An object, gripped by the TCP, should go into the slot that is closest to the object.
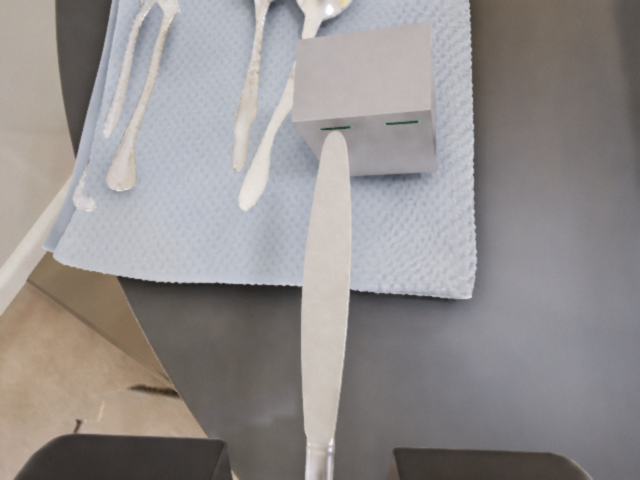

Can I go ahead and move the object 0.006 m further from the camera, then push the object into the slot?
Yes. It's already straight, so go ahead.
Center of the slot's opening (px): [335, 128]
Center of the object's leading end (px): [335, 130]
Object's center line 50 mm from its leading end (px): [329, 253]
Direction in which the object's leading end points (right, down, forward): [0.05, -0.97, 0.25]
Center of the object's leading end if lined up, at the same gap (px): [335, 138]
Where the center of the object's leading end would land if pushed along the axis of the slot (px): [335, 121]
